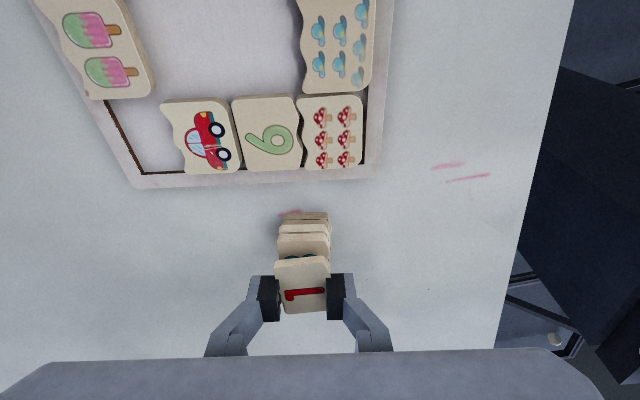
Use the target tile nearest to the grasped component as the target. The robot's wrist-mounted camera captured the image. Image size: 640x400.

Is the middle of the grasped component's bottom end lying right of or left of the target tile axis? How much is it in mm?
Right, 1.0 mm

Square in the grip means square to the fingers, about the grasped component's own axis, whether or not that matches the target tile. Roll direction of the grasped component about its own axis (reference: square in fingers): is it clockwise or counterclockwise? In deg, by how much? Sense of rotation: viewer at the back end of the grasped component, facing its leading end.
Counterclockwise, 6°

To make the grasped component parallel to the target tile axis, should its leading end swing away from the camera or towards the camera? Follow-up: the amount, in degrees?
Towards, 8°

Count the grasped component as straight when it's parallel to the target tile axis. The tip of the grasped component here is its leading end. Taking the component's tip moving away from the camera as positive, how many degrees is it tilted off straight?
8°

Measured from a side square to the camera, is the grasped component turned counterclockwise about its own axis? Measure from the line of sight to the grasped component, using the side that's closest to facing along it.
Yes

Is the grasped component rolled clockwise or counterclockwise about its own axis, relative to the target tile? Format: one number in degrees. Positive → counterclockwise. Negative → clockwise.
6

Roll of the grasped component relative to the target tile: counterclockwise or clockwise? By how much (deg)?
Counterclockwise, 6°

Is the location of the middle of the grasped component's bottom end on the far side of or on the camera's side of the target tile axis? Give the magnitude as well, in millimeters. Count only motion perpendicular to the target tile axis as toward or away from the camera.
Far side, 3.6 mm

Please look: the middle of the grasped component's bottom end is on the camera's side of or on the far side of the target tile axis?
Far side

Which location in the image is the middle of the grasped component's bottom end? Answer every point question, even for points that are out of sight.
(305, 282)

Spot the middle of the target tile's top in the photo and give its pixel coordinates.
(304, 263)

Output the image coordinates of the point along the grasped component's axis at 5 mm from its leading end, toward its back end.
(305, 289)

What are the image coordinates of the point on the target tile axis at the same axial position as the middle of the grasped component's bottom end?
(304, 277)

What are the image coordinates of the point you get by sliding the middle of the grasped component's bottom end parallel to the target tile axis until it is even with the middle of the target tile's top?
(306, 267)

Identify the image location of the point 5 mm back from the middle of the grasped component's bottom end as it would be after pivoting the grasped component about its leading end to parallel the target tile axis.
(305, 290)
